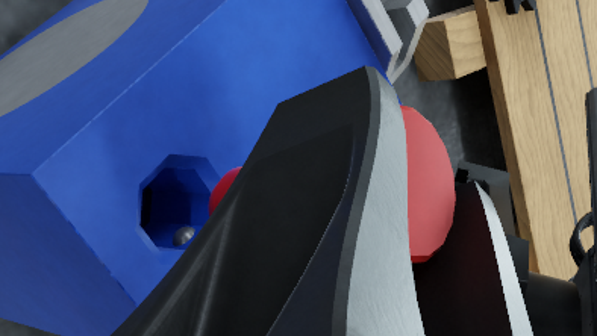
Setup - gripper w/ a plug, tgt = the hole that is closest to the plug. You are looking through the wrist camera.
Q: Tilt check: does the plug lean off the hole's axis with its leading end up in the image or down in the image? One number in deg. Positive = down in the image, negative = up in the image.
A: +8.2

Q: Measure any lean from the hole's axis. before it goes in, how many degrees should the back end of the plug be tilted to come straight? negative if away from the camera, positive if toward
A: +4.8°

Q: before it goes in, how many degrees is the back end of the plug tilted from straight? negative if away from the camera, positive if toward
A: -4.8°

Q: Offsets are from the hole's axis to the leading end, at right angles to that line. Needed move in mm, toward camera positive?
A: 2.2 mm

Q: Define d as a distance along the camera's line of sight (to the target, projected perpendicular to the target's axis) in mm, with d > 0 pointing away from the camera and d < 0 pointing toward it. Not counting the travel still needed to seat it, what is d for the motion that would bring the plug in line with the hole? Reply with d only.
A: -2.2

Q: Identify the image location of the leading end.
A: (231, 210)

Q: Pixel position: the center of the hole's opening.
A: (184, 209)

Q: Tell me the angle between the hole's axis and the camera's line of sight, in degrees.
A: 34.9

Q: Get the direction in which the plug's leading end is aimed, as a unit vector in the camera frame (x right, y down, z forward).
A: [-0.77, 0.18, 0.61]

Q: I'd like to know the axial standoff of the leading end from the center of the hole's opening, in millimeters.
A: 12.6

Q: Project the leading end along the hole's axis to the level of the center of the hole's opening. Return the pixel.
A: (193, 208)
